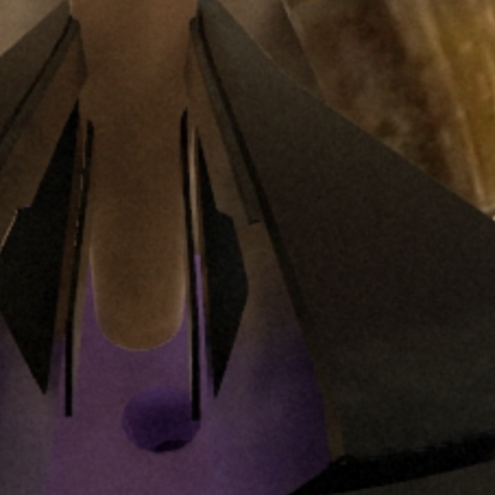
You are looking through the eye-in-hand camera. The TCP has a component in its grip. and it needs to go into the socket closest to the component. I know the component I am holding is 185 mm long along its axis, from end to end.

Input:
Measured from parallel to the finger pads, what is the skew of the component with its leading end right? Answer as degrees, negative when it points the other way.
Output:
-1
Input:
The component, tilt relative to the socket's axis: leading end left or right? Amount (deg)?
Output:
left, 8°
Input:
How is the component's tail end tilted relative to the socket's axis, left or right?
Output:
right
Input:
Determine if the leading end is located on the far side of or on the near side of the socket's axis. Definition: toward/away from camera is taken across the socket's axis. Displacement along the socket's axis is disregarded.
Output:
far side
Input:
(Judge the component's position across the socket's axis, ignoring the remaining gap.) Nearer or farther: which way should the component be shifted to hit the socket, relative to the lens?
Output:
Nearer
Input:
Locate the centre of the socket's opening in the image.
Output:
x=161, y=418
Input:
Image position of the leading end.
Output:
x=139, y=322
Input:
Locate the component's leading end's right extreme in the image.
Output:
x=179, y=315
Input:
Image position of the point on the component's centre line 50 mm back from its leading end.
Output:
x=139, y=149
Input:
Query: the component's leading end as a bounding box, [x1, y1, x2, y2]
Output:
[98, 291, 179, 354]
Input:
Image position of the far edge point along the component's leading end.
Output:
x=131, y=292
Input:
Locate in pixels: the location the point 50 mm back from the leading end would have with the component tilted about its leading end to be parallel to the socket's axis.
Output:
x=99, y=159
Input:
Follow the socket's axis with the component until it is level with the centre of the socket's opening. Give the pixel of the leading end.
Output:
x=155, y=383
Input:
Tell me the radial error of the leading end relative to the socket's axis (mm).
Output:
10.6 mm
